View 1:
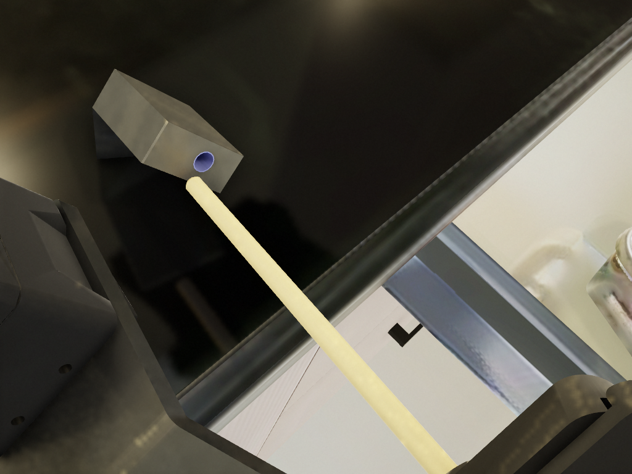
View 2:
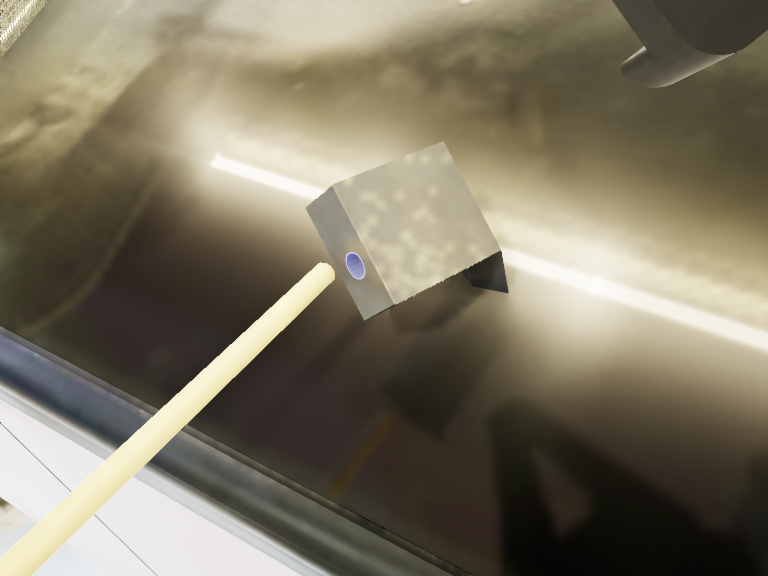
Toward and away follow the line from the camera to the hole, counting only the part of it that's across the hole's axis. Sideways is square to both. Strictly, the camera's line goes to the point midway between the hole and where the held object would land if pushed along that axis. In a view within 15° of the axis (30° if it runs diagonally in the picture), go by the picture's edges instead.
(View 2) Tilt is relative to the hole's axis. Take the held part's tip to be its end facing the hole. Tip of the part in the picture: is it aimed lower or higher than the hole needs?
higher
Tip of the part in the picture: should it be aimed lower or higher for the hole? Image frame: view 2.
lower
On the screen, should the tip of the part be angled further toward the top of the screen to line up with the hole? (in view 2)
No
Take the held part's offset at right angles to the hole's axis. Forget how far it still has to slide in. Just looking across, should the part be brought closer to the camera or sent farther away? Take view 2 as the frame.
closer
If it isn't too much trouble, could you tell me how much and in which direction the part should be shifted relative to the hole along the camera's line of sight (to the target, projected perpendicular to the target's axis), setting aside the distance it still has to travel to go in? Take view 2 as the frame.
6.5 mm toward the camera
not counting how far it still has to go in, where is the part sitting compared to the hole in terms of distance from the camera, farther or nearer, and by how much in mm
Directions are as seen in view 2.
farther, 6.5 mm
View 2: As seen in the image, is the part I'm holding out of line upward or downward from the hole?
upward
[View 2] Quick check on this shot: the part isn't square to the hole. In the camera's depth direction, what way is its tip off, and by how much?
Toward the camera, 6.8°
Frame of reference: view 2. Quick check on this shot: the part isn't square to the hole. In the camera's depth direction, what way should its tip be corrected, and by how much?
Away from the camera, 6.8°
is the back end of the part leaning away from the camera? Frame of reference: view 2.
yes
